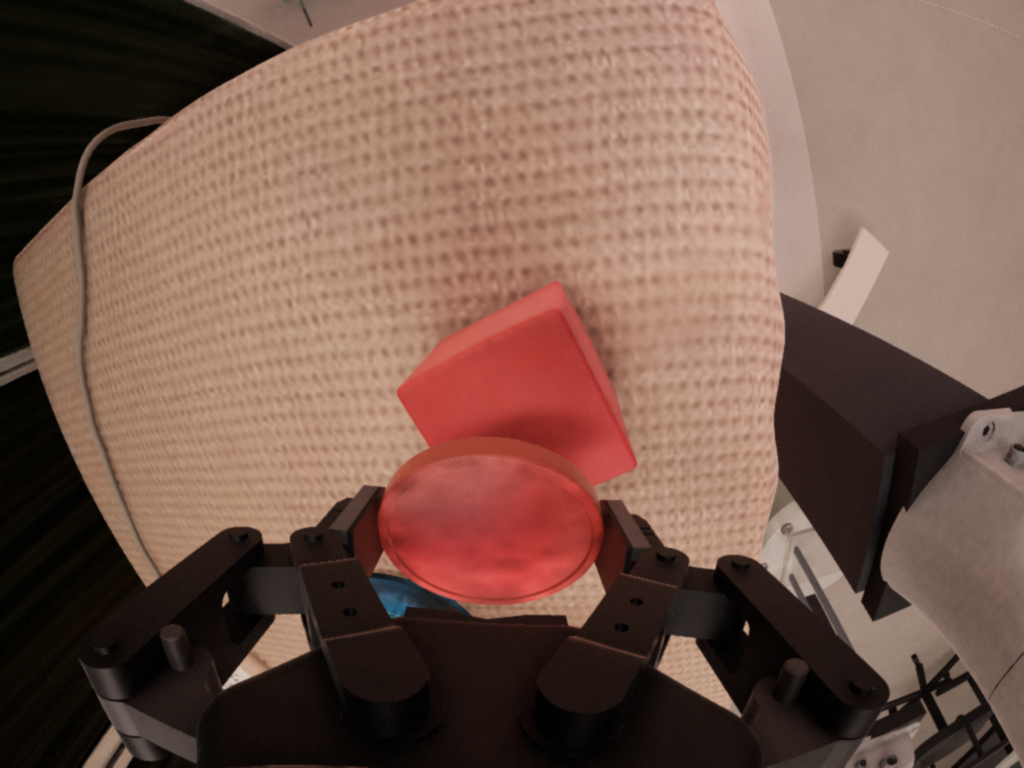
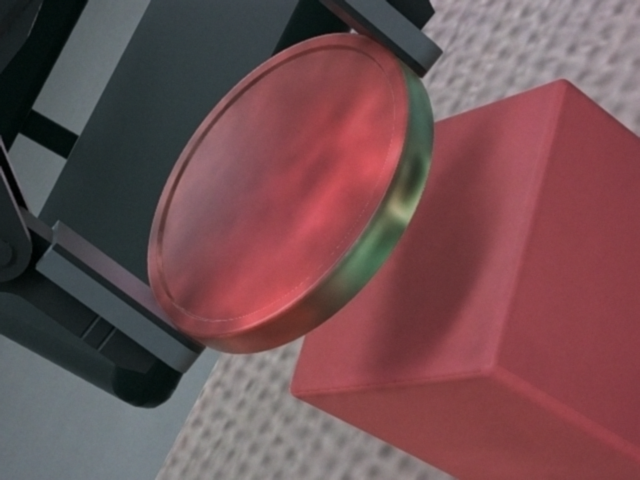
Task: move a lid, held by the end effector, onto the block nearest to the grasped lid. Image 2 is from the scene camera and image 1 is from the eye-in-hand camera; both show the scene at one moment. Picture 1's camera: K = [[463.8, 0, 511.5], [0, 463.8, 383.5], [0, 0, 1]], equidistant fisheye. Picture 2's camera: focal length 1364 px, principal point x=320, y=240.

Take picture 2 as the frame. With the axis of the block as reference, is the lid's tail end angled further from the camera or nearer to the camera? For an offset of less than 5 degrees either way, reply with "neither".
nearer
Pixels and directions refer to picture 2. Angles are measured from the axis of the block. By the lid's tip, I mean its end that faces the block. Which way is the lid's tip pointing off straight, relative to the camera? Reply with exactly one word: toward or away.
away
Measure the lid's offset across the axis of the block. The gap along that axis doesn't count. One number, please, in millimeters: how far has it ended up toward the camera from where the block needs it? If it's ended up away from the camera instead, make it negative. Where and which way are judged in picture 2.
+14 mm
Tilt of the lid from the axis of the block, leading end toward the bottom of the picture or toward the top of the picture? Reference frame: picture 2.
down
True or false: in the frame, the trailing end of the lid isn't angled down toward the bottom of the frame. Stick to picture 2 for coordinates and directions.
True
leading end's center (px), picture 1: x=490, y=524
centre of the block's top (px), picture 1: x=516, y=431
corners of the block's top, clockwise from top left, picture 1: x=390, y=390, x=556, y=304, x=639, y=468, x=485, y=530
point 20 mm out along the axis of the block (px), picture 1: x=511, y=457
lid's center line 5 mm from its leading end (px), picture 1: x=490, y=535
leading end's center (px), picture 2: x=296, y=198
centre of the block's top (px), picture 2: x=416, y=242
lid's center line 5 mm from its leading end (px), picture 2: x=280, y=186
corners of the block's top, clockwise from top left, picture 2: x=360, y=143, x=565, y=72, x=489, y=372, x=281, y=396
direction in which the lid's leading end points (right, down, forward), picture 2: [0.65, 0.47, 0.60]
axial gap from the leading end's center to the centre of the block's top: 39 mm
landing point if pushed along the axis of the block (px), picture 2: x=433, y=280
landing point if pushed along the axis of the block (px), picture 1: x=504, y=463
